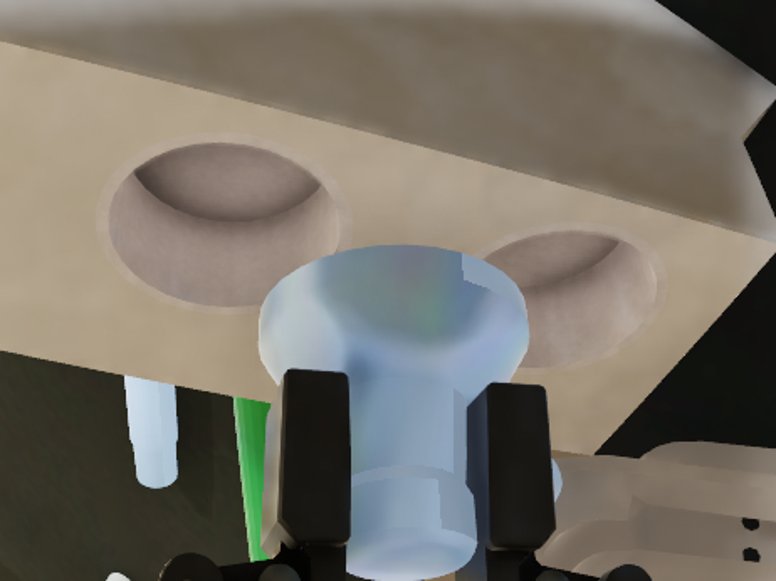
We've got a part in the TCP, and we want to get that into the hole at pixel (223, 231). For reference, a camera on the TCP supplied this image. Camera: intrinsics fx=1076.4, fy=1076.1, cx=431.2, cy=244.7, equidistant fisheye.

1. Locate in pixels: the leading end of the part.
x=393, y=323
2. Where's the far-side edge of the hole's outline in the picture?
x=229, y=307
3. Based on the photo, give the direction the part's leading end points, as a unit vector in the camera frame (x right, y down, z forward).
[-0.06, -0.81, 0.59]
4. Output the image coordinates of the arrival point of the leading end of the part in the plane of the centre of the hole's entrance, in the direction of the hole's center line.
x=382, y=188
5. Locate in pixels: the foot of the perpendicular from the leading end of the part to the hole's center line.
x=215, y=366
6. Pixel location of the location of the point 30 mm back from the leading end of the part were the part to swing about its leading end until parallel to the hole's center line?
x=410, y=523
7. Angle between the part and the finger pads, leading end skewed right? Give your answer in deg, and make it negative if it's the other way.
+0.3
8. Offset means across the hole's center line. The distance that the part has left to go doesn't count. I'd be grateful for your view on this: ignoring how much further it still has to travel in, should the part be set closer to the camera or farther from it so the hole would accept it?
farther
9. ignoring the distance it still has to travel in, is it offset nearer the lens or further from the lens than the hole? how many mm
nearer the lens, 9.0 mm
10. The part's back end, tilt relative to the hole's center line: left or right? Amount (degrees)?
left, 1.0°
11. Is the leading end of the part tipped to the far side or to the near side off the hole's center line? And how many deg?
near side, 7.5°
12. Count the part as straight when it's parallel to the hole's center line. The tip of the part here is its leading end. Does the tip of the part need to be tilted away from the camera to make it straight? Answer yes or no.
yes
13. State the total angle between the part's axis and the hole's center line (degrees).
7.5°
